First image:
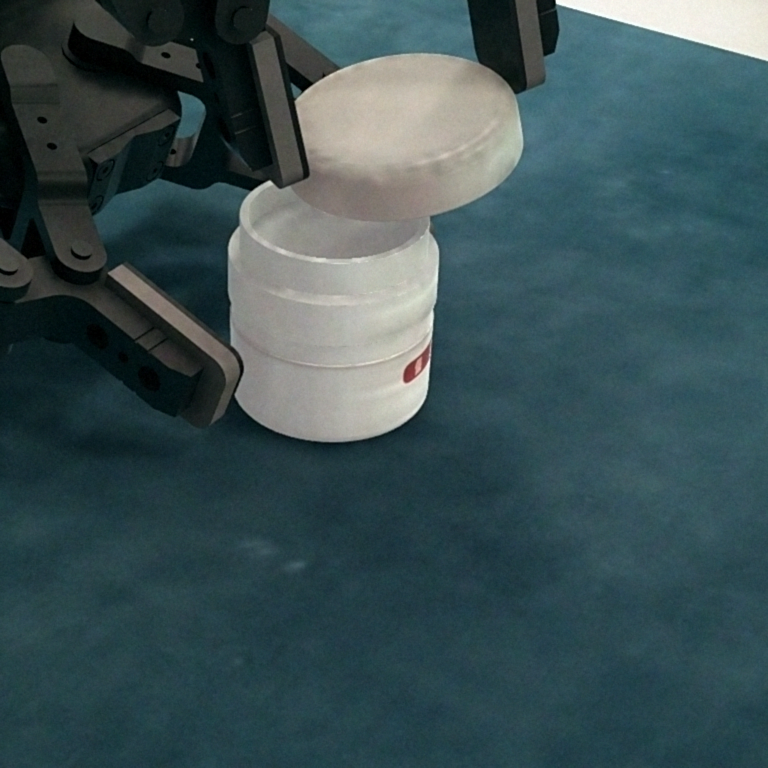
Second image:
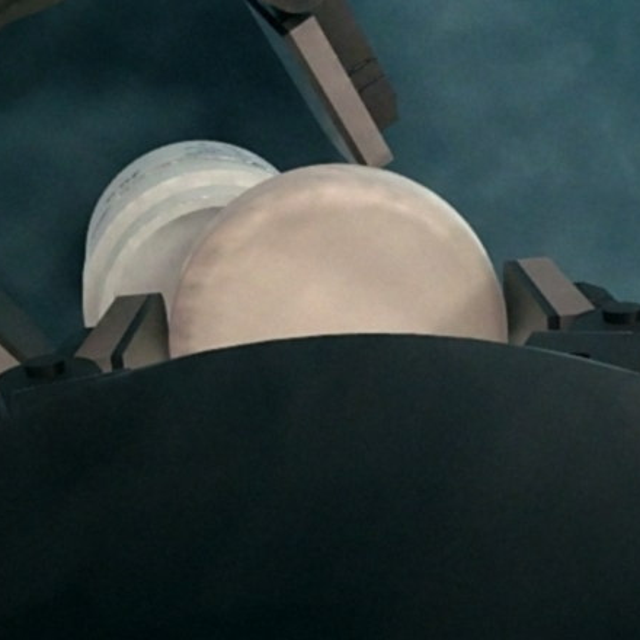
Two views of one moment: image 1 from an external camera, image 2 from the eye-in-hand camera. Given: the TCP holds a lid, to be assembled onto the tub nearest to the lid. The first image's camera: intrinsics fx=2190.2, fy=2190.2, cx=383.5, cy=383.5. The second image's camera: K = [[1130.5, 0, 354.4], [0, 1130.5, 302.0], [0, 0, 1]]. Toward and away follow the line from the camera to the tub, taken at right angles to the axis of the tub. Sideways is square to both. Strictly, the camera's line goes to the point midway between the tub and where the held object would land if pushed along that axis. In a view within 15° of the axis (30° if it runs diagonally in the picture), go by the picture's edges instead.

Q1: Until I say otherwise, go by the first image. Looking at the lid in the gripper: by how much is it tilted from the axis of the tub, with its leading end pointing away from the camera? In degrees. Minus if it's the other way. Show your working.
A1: If it were straight, the lid would be seen about 62° from end-on
It's seen about 58° from end-on
Its rear end leans 62 - 58 = 4° toward the camera, so its leading end points away from the camera
So: 4
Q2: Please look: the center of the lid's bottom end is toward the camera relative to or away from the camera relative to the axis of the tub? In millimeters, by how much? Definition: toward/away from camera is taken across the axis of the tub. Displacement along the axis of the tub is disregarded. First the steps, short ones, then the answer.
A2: The first image: leading end at [404, 155], tub at [334, 214]
The second image: leading end at [337, 325], tub at [227, 317]
Let g be the gap along the axis, d the offset away from the first image's camera, and s the offset to the right in the first image
s ≈ 15.5 mm
In the first image it looks 14.1 mm out along the axis: 0.87 g + 0.49 d - 0.01 s = 14.1
In the second image it looks 8.1 mm out along the axis: 0.33 g - 0.71 d + 0.63 s = 8.1
Solving: g = 11.9 mm, d = 7.9 mm
So: away, 7.9 mm
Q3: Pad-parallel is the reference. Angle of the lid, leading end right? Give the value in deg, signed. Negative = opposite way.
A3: -1
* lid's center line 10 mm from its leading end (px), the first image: [398, 118]
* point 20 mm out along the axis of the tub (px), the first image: [337, 137]
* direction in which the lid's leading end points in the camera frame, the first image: [0.13, 0.78, 0.61]
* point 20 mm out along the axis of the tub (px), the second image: [242, 356]
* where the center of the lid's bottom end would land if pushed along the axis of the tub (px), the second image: [323, 304]
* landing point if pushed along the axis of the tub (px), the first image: [401, 200]
